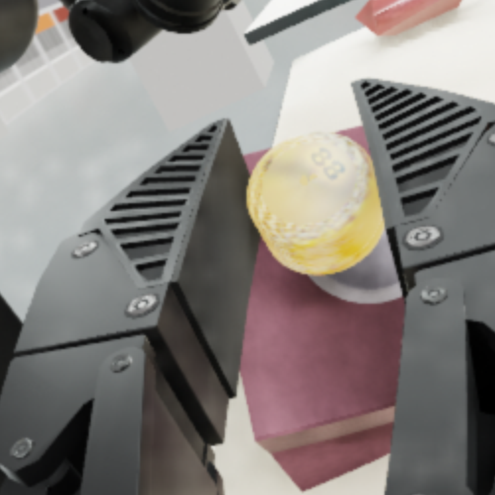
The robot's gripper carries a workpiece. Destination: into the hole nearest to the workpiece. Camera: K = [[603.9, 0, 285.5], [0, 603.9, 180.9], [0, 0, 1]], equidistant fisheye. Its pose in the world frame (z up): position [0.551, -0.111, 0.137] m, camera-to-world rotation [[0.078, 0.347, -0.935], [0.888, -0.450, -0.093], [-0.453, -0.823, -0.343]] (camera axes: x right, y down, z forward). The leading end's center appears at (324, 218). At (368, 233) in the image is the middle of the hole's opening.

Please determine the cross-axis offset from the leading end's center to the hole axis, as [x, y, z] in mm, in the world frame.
[-1.5, 11.6, -2.1]
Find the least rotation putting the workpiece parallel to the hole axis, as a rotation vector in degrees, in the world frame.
[-7, 5, 4]
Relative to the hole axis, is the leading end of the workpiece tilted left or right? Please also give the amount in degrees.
Right, 9 degrees
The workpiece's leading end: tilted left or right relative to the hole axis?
Right
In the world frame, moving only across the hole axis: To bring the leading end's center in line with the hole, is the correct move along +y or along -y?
+y
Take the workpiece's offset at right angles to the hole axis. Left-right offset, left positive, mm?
11.2 mm
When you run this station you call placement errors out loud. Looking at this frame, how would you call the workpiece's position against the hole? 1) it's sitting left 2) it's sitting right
1
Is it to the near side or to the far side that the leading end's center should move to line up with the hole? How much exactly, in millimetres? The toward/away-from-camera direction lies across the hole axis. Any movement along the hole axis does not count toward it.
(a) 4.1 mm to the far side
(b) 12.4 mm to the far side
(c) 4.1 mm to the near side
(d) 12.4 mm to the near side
a
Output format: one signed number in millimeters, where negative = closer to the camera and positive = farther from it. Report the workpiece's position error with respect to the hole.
-4.1
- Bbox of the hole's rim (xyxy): [308, 182, 428, 289]
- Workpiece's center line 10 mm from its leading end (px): (315, 197)
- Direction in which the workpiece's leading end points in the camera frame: [0.27, 0.55, 0.79]
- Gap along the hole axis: 16.9 mm
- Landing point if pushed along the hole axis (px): (327, 248)
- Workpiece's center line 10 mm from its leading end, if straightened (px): (322, 198)
